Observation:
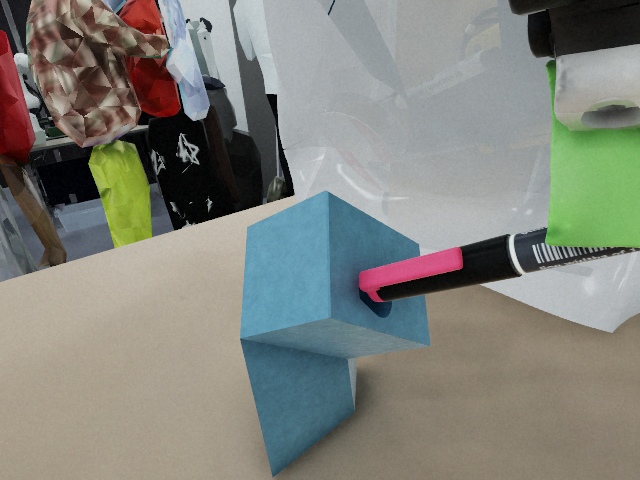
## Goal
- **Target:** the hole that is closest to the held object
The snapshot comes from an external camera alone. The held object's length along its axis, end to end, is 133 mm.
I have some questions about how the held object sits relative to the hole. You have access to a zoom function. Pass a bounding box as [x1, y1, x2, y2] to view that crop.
[310, 170, 550, 410]
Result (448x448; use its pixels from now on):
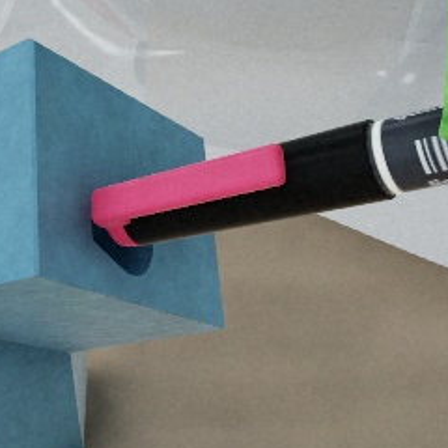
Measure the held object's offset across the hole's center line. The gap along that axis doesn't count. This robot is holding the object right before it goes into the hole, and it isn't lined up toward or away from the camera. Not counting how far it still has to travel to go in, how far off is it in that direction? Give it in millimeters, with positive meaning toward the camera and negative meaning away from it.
+5.2 mm
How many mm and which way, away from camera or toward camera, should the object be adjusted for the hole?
5.2 mm away from the camera.
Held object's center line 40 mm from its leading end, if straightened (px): (346,153)
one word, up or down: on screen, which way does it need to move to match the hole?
down
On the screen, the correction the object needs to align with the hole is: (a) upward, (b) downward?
(b) downward
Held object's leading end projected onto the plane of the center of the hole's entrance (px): (103,218)
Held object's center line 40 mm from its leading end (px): (345,162)
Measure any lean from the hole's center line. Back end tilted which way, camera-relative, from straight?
Toward the camera.
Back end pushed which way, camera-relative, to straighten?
Away from the camera.
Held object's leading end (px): (114,215)
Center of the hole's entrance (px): (123,230)
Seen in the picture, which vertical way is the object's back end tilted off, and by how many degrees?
Down, 2°
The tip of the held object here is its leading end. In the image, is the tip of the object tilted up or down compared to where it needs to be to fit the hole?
up
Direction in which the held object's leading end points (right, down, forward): [-0.73, 0.25, 0.64]
